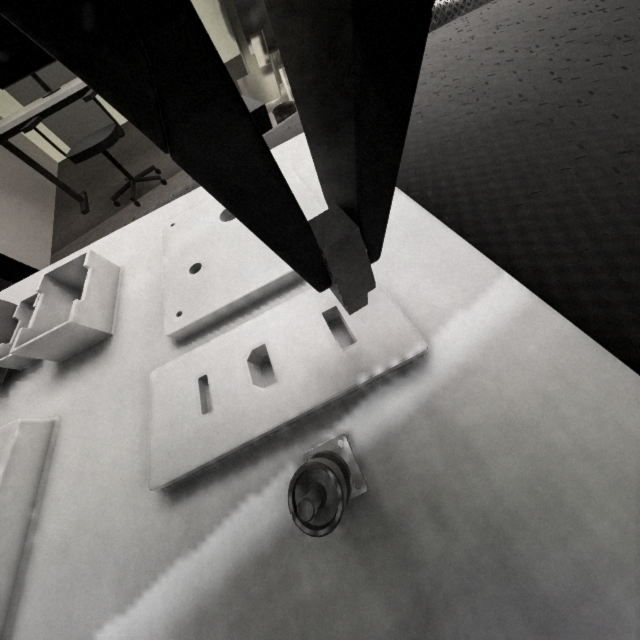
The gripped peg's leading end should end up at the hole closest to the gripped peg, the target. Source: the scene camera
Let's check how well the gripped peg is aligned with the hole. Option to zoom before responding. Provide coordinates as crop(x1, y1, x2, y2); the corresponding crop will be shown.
crop(240, 180, 440, 380)
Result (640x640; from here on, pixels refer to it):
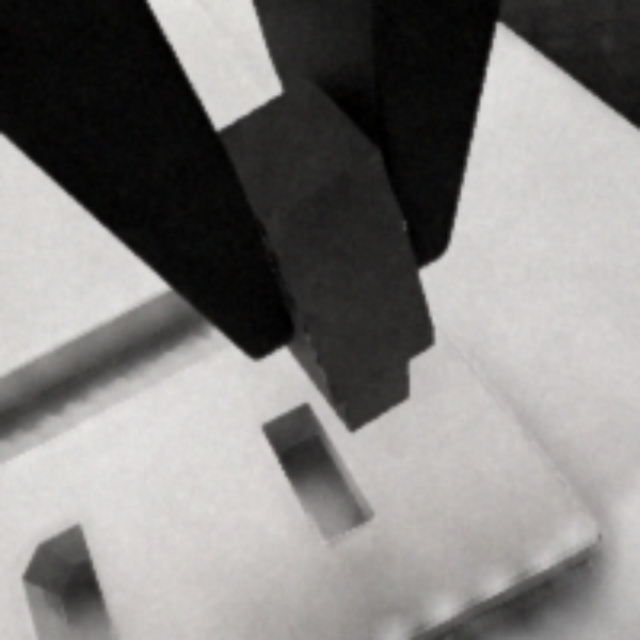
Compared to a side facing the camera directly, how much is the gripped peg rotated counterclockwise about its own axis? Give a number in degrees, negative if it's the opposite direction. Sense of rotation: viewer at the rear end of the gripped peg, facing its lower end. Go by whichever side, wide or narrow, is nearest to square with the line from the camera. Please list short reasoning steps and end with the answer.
Across its lower end, its midline runs from [302, 368] to [357, 334]
Square to the camera, that would run from [298, 359] to [362, 344]
So it's rolled about 22° counterclockwise
=> 22
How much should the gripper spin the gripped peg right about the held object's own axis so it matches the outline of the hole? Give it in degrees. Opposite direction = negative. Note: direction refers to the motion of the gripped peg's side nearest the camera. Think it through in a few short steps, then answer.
Across its lower end, its midline runs from [302, 368] to [357, 334]
Matched to the hole, that would run from [300, 366] to [359, 336]
So it's rolled about 5° right
=> -5
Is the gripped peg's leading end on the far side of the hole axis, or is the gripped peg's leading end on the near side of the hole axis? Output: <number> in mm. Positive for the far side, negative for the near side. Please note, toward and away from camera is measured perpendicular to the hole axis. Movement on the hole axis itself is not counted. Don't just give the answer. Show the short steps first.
Lower end at [330, 351], hole at [314, 469]
Gap along the axis ≈ 21.7 mm
Pushed straight in, it lands at [350, 442]
Its miss has a component of 15.3 px to the far side
Scale that way ≈ 6.79 px/mm
Offset = 15.3 / 6.79 = 2.3 mm
=> 2.3
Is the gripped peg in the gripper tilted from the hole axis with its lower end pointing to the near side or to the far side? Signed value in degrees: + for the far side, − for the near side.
1
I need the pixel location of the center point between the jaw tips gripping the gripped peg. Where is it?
[332, 282]
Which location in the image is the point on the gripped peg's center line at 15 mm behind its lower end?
[308, 253]
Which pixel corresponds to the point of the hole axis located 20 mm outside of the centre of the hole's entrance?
[286, 393]
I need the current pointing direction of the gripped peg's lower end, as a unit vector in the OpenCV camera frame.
[0.22, 0.41, 0.89]
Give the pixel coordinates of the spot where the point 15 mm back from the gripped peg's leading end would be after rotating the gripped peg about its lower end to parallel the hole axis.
[307, 250]
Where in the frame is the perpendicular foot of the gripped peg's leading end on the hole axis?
[283, 384]
